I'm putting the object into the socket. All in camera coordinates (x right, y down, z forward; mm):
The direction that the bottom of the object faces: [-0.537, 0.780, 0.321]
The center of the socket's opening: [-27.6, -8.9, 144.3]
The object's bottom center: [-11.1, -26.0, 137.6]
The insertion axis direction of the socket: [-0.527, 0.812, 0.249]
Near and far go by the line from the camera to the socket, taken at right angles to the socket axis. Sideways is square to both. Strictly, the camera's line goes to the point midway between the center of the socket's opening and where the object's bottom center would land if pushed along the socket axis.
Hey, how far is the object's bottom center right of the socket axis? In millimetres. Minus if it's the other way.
4
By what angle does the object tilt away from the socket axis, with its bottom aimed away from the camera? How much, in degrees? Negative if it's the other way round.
4.5
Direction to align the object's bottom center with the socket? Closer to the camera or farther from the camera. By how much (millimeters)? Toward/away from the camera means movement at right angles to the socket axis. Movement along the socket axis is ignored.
farther, 1 mm
